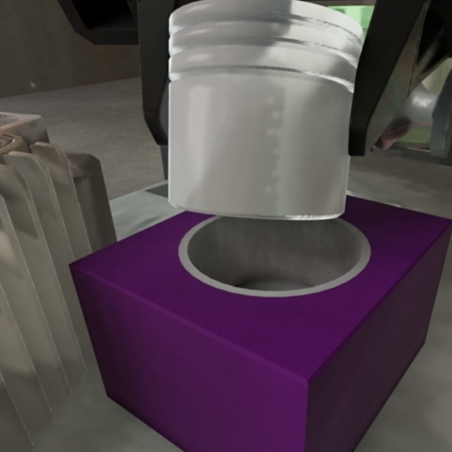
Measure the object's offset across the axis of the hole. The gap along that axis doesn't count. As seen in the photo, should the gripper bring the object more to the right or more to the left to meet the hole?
It should bring it more to the right.

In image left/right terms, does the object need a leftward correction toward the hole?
No

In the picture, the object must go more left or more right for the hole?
More right

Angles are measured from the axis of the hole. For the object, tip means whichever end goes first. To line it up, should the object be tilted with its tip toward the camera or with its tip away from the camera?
Tilt it 18° with its tip away from the camera.

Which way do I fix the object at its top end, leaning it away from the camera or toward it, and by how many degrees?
Toward the camera, 18°

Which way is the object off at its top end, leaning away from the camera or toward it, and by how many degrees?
Away from the camera, 18°

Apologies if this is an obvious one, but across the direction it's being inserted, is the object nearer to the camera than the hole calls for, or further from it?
further

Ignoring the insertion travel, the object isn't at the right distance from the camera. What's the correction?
Bring it closer to the camera.

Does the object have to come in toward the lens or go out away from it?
in

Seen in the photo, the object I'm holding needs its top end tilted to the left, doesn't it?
Yes
